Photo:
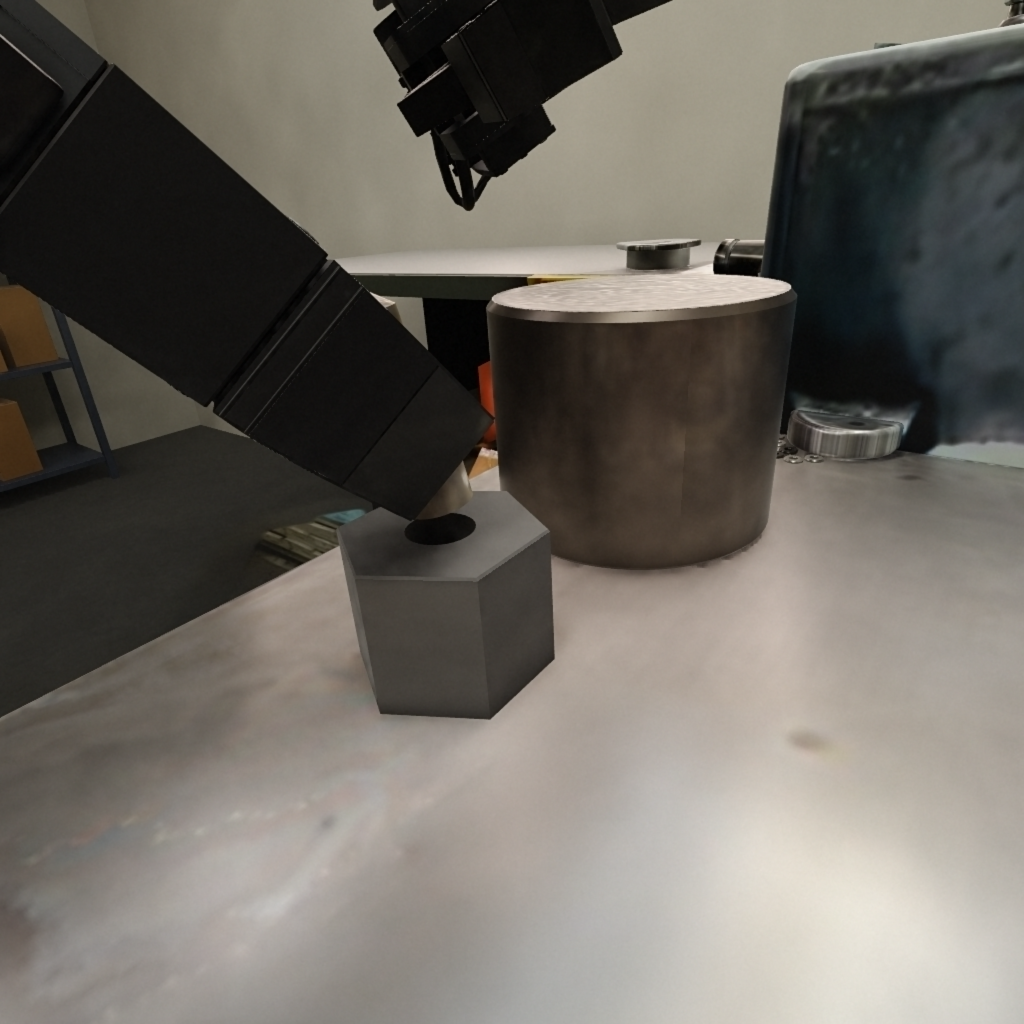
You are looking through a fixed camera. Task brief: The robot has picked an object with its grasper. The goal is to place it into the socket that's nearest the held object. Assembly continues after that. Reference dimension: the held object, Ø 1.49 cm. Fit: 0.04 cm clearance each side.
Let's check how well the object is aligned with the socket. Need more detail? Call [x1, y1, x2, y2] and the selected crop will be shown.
[220, 230, 670, 680]
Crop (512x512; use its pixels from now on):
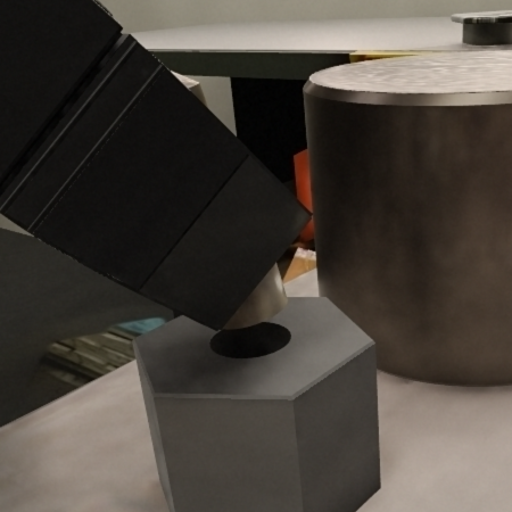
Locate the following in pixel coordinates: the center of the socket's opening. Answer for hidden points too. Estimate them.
(250,339)
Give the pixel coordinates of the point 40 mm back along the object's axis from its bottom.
(179,99)
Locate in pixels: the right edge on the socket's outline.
(291,334)
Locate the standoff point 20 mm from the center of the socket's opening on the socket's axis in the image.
(239,241)
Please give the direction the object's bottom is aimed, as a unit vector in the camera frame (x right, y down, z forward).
[0.24, 0.87, 0.43]
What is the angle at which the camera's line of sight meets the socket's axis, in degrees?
64°
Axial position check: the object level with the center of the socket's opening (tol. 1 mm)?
no
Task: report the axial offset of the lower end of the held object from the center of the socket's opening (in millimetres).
6 mm
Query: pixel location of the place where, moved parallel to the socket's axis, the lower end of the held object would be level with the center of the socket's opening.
(253,338)
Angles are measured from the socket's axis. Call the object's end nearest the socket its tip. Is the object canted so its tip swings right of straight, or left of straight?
Right
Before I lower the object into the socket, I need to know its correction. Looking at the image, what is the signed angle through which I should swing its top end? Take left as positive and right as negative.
-11°
